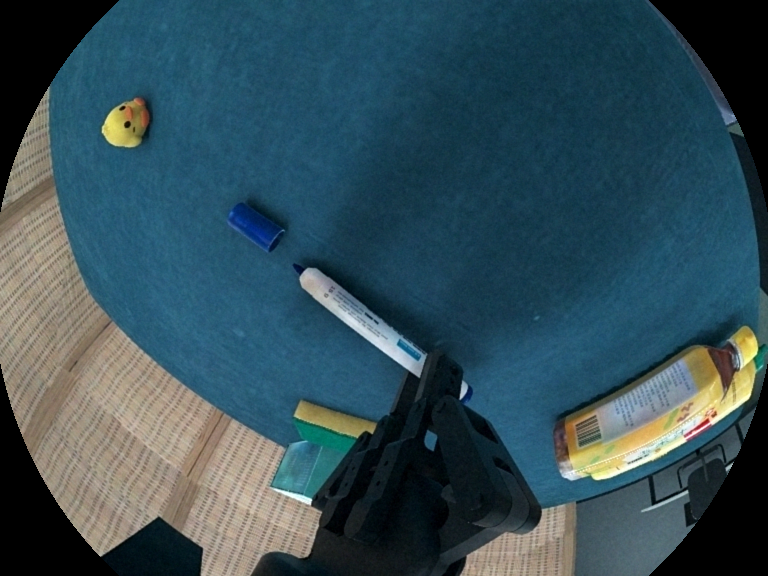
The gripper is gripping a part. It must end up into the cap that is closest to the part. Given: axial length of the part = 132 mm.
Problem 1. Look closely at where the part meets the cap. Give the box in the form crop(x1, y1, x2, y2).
crop(230, 200, 330, 300)
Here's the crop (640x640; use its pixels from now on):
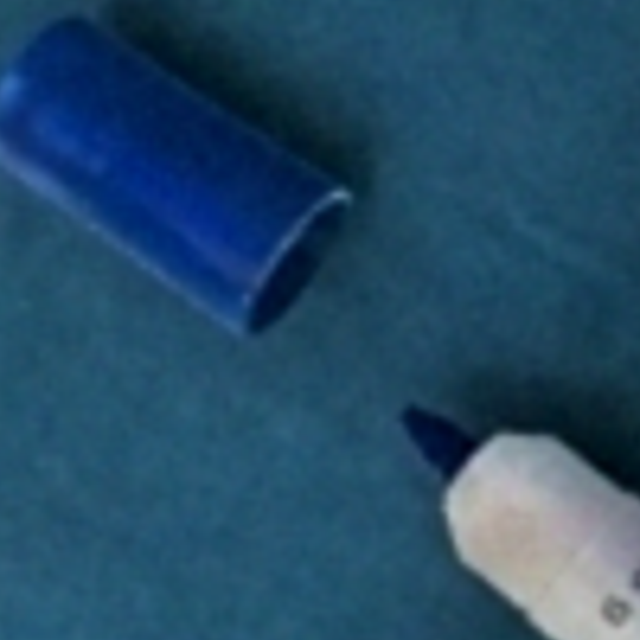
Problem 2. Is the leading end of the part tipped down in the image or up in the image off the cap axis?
Up
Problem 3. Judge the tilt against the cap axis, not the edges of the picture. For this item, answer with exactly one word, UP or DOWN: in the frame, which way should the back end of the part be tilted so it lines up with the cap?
UP
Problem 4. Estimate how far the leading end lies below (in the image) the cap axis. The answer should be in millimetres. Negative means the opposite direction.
5.3
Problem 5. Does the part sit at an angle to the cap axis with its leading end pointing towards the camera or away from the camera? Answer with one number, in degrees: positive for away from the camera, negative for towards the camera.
5.1
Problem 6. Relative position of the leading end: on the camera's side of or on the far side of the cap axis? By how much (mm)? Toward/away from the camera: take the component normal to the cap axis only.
Hard to tell from this view: somewhere between 1.0 mm to the far side and 11.0 mm to the far side. A closer look or another angle would help.
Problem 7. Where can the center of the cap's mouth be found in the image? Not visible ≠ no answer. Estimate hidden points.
[298, 265]
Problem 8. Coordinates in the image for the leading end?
[405, 413]
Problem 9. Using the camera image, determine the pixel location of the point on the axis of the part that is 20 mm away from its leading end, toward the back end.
[578, 555]
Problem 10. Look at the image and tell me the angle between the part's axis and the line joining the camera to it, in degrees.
76.7°
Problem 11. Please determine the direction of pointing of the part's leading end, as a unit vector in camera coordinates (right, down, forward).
[-0.78, -0.62, -0.08]
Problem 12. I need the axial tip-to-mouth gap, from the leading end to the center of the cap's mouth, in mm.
13.8 mm
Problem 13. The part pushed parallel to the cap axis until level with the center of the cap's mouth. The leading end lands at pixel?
[280, 328]
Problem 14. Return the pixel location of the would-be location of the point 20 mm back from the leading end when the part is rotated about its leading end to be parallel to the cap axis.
[592, 538]
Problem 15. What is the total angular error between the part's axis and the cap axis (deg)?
7.3°
